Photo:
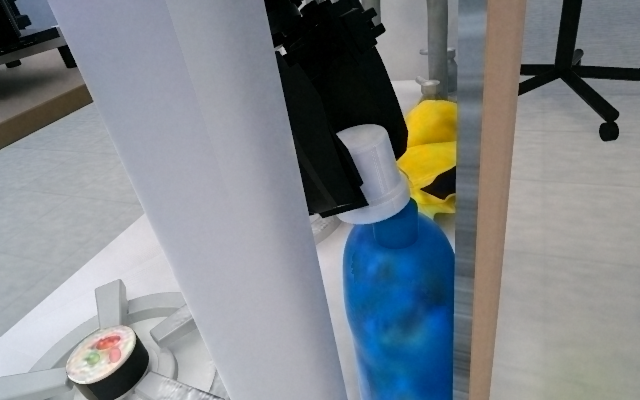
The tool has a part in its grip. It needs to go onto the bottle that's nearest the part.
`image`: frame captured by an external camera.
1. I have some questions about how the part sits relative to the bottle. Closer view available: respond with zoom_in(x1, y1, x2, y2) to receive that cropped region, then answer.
zoom_in(280, 130, 440, 290)
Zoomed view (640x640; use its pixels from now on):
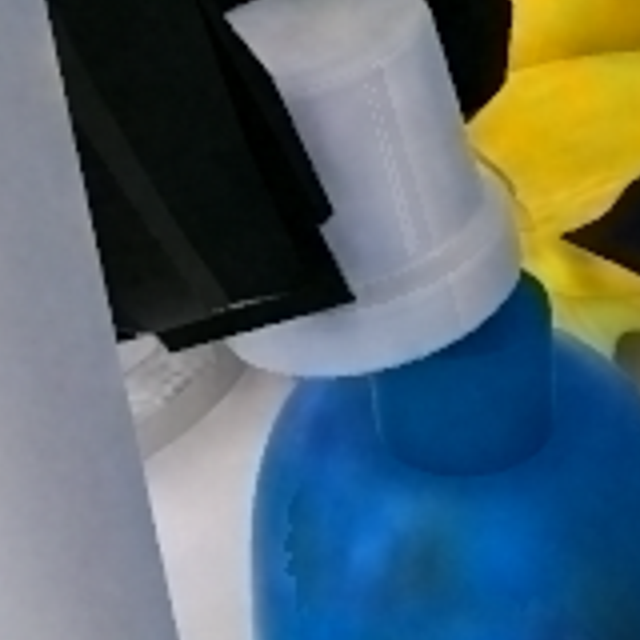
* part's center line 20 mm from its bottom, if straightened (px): (343, 71)
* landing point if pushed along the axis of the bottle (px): (372, 320)
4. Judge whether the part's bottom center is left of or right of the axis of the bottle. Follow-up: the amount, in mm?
left, 7 mm
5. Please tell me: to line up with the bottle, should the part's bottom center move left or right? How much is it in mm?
right, 7 mm
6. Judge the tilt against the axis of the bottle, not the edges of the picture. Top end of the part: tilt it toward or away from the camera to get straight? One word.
toward
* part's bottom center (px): (368, 287)
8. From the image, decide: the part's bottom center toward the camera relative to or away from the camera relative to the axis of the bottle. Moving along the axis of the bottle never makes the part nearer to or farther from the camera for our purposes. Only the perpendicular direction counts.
toward
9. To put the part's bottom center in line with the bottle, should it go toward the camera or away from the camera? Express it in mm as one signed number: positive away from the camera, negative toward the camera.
1
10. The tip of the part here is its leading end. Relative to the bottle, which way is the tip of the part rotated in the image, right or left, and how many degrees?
Right, 8 degrees
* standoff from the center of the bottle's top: 3 mm
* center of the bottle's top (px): (455, 303)
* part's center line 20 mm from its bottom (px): (307, 71)
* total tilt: 8 deg
